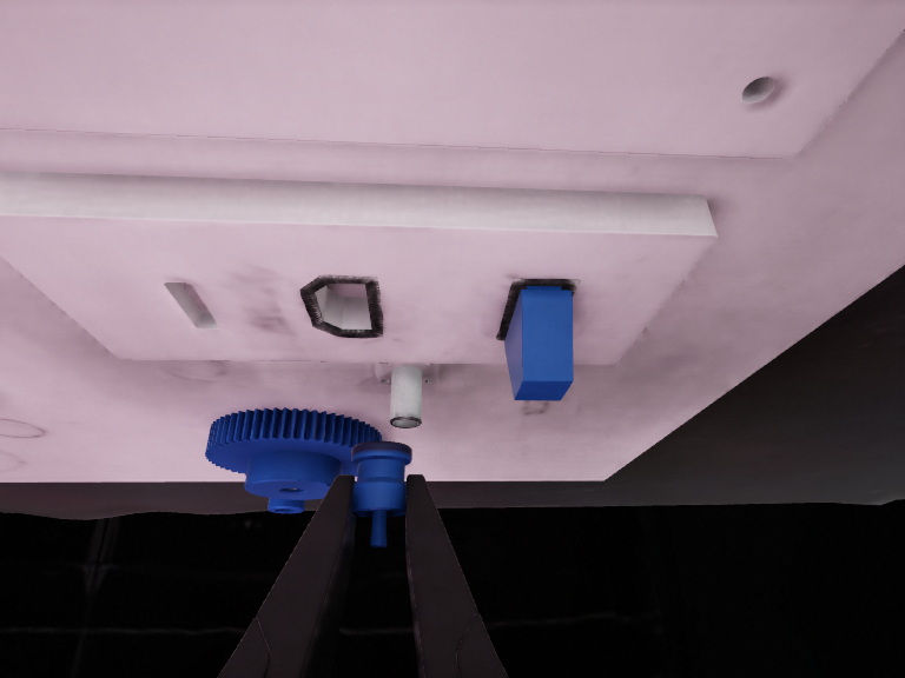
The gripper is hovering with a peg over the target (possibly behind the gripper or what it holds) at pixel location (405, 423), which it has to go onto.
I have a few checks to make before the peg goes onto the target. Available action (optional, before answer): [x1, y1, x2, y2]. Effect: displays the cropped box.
[210, 360, 490, 640]
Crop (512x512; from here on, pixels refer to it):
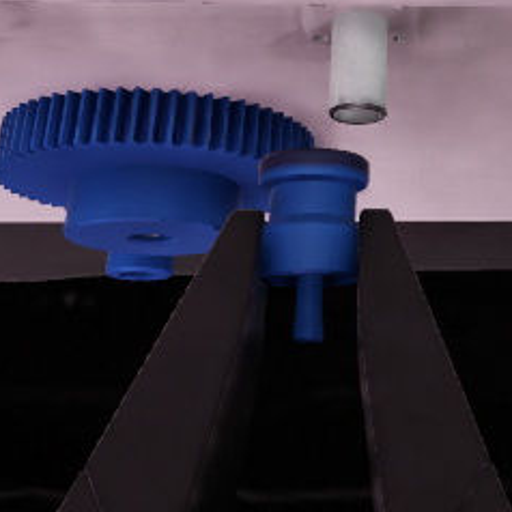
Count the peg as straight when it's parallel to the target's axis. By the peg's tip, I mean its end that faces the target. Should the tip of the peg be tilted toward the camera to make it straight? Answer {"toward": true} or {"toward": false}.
{"toward": false}
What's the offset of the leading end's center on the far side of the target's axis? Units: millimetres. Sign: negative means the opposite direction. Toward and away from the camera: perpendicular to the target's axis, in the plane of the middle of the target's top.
-8.7
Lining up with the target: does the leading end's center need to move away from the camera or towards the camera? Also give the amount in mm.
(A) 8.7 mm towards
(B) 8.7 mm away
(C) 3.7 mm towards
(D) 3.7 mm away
B
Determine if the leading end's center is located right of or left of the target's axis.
Left
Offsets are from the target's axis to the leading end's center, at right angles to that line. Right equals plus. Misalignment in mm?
-5.6 mm
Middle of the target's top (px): [357, 116]
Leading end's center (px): [314, 161]
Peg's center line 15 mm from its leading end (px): [310, 280]
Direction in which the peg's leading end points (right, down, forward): [-0.02, -0.90, 0.43]
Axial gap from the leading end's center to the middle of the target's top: 9.2 mm
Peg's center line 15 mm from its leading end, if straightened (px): [309, 279]
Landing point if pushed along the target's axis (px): [317, 94]
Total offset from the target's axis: 10.4 mm
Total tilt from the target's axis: 2 degrees
